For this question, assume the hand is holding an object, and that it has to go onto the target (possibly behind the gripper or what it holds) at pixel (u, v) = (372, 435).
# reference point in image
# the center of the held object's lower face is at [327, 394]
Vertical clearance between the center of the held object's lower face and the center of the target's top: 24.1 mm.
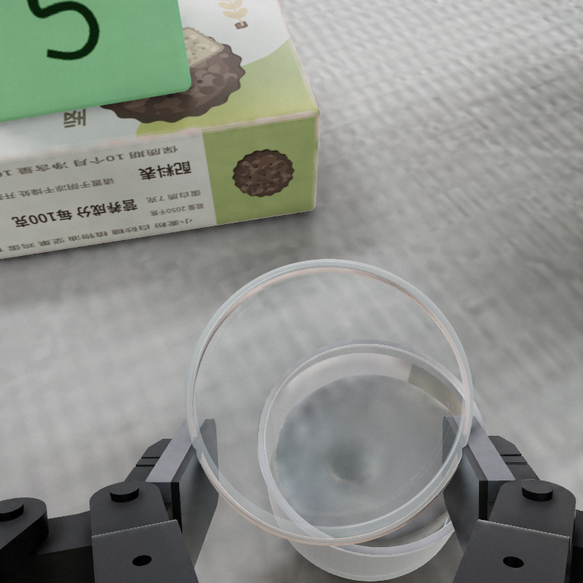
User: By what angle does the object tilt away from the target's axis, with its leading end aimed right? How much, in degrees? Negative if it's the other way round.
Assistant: 1.0
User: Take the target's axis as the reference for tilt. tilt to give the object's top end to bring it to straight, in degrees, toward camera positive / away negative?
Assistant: -13.2°
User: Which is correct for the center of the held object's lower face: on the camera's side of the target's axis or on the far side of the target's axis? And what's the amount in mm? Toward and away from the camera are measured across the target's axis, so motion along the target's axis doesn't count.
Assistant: camera's side, 3.1 mm
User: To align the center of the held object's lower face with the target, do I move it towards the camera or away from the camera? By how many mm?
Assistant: away, 3.1 mm
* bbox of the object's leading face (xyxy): [188, 268, 471, 544]
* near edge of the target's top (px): [359, 555]
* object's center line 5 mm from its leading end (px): [326, 388]
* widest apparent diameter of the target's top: 237 px
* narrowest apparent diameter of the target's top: 215 px
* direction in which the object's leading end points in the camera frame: [0.07, 0.40, 0.91]
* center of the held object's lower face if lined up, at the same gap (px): [381, 390]
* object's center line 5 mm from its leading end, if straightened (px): [328, 384]
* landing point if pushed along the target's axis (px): [324, 439]
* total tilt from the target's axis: 13.2°
